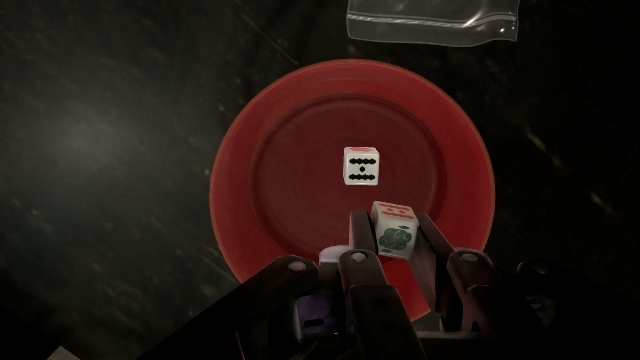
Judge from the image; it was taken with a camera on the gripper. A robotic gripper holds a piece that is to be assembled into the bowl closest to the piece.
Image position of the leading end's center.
[388, 220]
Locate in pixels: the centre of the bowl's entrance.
[350, 207]
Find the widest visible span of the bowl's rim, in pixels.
278
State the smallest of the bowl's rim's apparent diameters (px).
267
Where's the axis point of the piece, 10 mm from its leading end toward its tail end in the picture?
[392, 231]
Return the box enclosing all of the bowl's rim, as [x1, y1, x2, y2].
[213, 62, 490, 332]
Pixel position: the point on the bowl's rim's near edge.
[305, 70]
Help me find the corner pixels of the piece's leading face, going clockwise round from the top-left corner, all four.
[373, 199], [412, 205], [403, 241], [365, 236]
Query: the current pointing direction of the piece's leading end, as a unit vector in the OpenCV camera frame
[-0.01, -0.32, 0.95]
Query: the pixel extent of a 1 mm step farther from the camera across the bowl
2.3
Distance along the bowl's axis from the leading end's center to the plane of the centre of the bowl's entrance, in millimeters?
5 mm
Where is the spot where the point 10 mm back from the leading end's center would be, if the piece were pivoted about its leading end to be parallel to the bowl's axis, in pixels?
[392, 229]
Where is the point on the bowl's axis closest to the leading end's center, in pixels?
[351, 211]
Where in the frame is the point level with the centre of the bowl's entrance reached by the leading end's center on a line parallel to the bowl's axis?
[386, 217]
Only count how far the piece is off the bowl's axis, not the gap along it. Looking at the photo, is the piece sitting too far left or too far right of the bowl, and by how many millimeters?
Too far right, 13 mm
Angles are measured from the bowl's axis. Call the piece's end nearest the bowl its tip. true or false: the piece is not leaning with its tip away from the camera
true
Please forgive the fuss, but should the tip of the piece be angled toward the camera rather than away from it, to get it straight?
No
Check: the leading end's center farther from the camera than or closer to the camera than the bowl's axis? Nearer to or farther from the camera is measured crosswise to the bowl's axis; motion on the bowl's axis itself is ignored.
Farther
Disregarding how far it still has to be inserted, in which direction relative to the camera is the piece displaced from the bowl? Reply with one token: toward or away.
away
